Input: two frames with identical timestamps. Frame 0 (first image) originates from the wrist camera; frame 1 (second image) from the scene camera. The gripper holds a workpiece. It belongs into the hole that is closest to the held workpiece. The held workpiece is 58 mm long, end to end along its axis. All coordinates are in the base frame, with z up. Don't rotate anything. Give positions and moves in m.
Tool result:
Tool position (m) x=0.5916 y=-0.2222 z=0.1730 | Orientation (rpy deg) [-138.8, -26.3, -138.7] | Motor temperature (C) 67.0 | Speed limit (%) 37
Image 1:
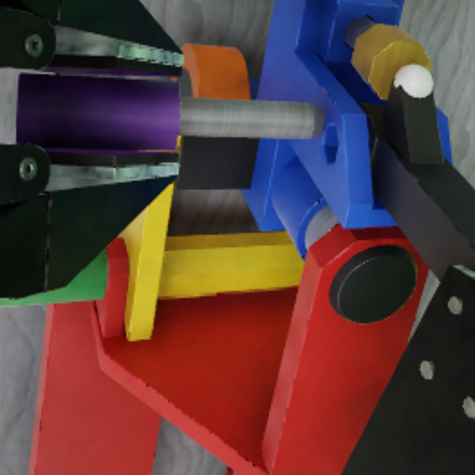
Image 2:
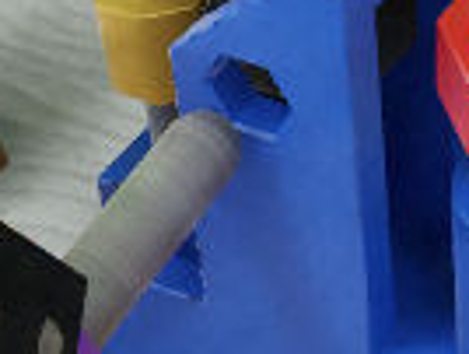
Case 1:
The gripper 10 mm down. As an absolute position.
x=0.5916 y=-0.2222 z=0.1630
